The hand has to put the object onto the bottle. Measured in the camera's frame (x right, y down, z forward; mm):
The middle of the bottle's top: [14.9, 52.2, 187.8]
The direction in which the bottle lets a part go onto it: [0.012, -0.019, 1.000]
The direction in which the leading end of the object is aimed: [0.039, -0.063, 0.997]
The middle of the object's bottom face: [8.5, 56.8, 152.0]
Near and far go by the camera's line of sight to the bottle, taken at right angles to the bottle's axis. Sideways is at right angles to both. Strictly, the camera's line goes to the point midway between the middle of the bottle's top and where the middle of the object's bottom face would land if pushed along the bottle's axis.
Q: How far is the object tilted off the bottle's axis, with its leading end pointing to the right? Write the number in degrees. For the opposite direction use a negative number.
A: 2

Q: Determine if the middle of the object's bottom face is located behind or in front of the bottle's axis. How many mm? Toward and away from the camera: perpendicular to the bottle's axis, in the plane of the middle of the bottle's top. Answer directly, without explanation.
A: 3 mm behind

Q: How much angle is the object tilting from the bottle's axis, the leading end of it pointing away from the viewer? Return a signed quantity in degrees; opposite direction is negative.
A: -2

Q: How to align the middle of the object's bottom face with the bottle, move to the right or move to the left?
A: right
